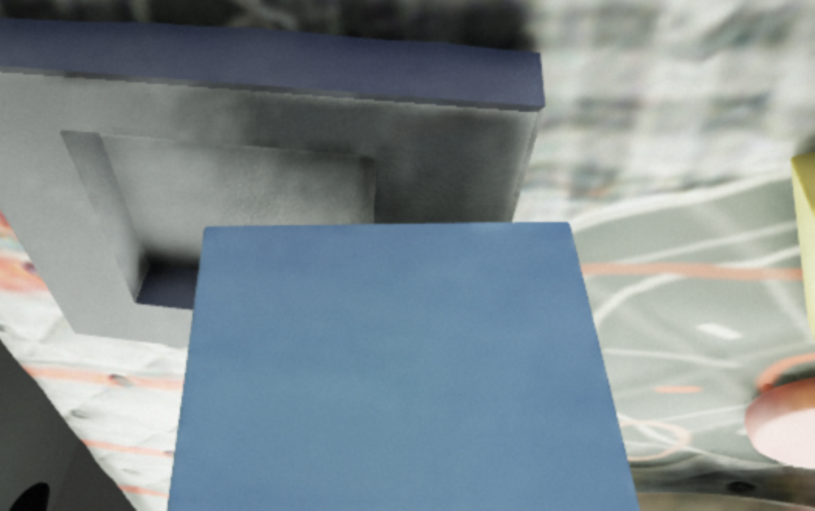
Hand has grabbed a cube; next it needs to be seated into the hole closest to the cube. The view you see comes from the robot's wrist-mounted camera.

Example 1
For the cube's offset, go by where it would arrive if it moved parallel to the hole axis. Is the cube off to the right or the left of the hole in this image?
The right

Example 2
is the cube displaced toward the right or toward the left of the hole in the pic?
toward the right

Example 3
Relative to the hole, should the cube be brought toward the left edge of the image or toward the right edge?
It should be brought toward the left edge.

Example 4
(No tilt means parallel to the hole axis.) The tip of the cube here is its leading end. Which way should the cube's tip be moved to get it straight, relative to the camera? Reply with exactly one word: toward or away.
away

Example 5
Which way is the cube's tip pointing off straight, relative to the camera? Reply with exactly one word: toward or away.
toward

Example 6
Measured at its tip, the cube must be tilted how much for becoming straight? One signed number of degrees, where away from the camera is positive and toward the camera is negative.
+3°

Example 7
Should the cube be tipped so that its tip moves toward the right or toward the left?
Its tip should move toward the right.

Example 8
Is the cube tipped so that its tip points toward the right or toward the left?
Its tip points toward the left.

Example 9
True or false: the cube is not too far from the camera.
True

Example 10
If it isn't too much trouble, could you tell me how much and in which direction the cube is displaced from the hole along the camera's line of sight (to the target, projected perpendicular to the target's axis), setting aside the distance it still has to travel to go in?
6.8 mm toward the camera

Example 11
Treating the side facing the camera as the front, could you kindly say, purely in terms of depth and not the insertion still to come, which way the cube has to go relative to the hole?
Toward the back
